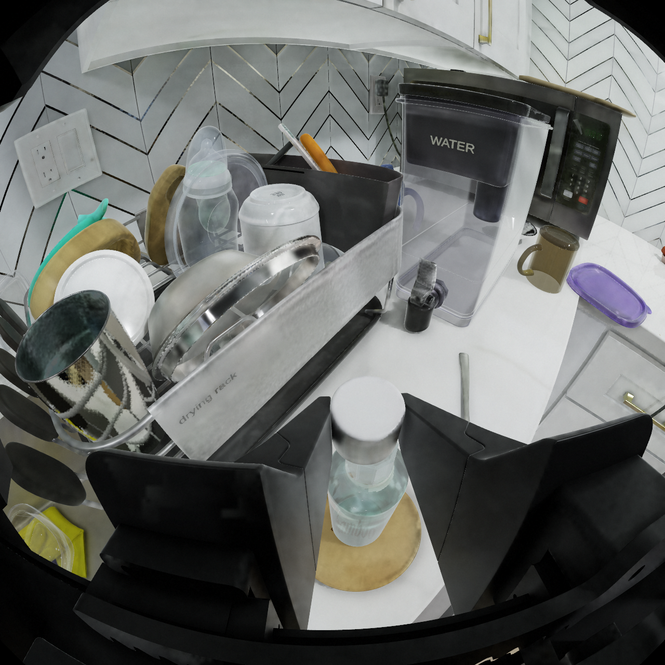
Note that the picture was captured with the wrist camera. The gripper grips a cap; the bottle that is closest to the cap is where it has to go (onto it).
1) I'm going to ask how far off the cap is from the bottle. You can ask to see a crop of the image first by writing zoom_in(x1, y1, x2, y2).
zoom_in(310, 380, 420, 490)
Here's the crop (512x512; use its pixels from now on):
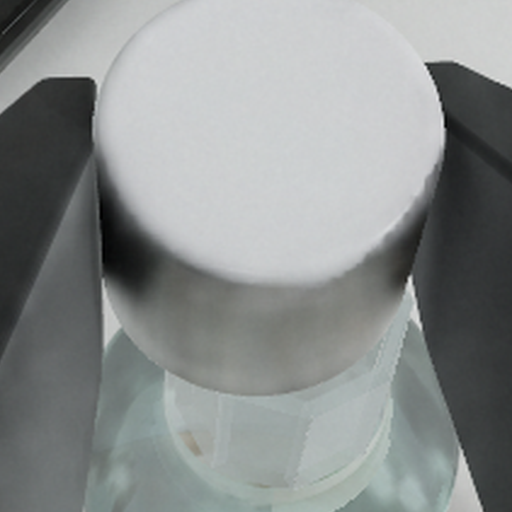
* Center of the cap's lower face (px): (255, 256)
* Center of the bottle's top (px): (297, 311)
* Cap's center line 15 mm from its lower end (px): (265, 163)
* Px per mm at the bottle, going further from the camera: 11.6
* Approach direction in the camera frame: [0.03, 0.72, 0.69]
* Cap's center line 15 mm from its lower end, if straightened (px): (268, 153)
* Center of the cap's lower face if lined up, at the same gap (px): (301, 291)
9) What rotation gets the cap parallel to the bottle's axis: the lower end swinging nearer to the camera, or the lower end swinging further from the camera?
Nearer
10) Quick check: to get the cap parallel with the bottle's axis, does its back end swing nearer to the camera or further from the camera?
Further
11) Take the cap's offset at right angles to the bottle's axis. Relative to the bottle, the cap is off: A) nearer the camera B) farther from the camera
B
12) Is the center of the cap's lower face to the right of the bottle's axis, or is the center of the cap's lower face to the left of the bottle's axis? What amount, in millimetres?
3.8 mm left
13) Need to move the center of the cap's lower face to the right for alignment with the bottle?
Yes
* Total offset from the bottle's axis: 4.5 mm
